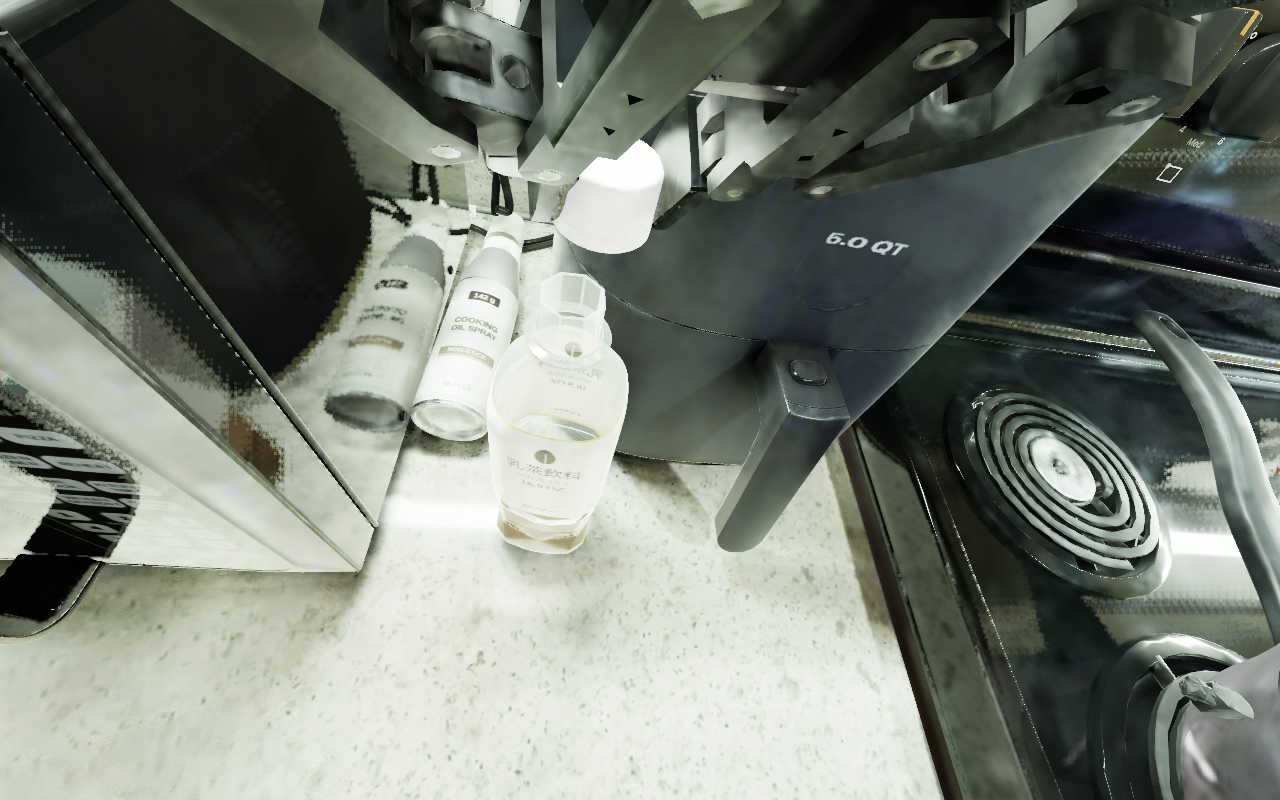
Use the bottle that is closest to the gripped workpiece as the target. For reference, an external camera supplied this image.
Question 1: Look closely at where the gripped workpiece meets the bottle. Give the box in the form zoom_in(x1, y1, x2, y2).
zoom_in(450, 120, 710, 380)
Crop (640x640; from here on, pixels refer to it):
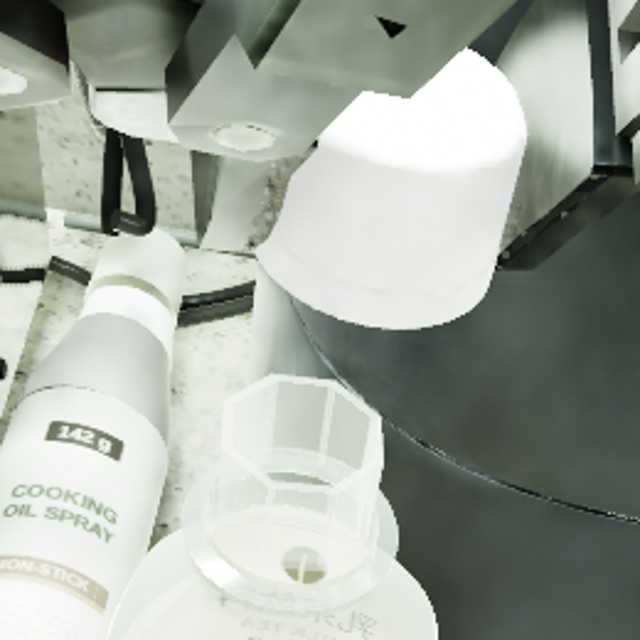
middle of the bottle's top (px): (303, 431)
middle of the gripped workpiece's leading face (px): (372, 246)
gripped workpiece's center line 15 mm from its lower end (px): (394, 129)
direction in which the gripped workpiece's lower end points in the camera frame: [-0.23, 0.54, 0.81]
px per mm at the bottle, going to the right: 7.3
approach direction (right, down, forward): [-0.21, 0.55, 0.81]
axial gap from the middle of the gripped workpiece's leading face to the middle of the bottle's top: 31 mm
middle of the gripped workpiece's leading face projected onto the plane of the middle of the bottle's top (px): (342, 434)

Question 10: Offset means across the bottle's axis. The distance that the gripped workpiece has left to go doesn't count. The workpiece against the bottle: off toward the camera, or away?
away

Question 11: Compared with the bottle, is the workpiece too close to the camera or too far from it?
Too far

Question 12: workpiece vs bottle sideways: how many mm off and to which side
5 mm, right

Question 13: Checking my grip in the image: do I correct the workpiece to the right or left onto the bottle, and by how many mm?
Left, 5 mm

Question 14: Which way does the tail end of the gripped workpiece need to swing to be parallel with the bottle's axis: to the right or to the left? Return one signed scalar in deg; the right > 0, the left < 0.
-1
